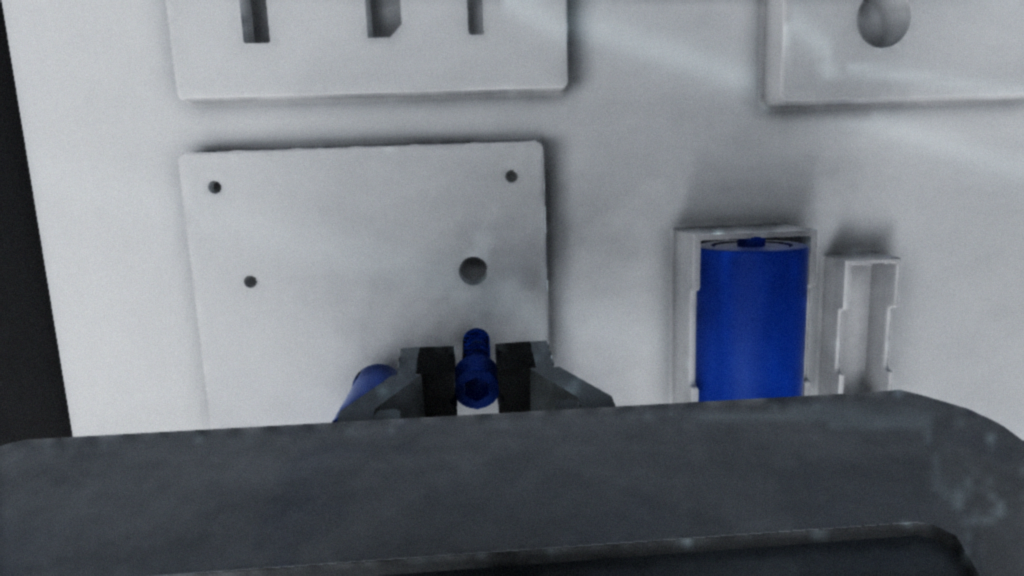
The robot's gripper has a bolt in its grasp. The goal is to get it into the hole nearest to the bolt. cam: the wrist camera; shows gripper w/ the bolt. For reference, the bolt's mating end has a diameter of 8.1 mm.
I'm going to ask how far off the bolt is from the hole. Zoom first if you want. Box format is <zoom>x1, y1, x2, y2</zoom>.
<zoom>350, 210, 590, 450</zoom>
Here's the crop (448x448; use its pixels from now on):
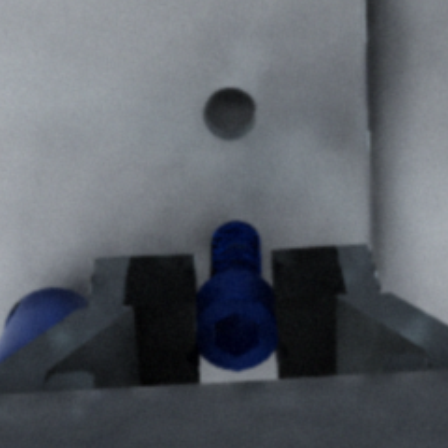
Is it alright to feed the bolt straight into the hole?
No. Tilt the bolt's back end 14 degrees up in the image, pivoting on its leading end. Move the bolt 0.6 mm left and 19.8 mm up in the image. Then push it straight in.
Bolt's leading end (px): [235, 240]
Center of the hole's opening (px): [230, 114]
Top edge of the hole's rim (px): [230, 87]
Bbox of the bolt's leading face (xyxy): [211, 219, 260, 262]
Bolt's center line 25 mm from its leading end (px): [236, 323]
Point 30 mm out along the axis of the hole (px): [231, 143]
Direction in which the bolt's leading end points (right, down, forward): [-0.06, -0.41, 0.91]
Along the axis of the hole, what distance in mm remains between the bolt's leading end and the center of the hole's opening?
Can't tell exactly from nearly end-on: probably 7 to 28 mm. A side view would help.
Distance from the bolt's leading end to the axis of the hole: 19.8 mm
